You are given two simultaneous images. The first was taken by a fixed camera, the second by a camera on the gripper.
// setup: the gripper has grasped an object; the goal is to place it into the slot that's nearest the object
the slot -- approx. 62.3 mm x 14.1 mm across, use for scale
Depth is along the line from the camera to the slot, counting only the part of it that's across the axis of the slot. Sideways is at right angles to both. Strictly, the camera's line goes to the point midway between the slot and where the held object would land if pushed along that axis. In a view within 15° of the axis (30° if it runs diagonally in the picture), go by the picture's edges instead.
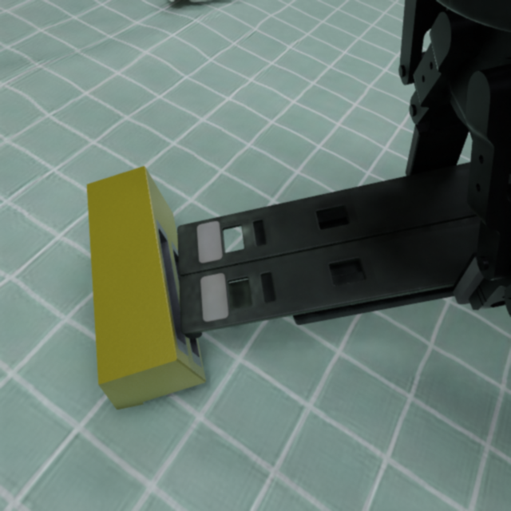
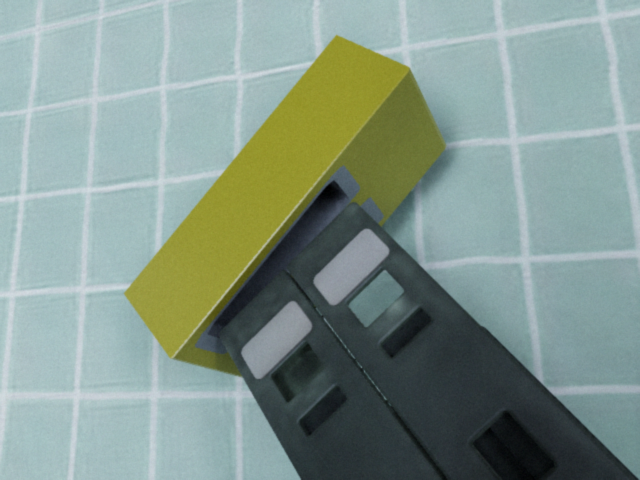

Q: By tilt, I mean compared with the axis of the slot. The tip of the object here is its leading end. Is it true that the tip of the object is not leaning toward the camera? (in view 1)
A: Yes
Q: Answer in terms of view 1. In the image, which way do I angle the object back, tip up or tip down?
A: Tip down
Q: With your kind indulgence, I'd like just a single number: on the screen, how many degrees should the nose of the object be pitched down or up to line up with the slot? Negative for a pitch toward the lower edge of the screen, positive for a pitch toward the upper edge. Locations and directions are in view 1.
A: -6°
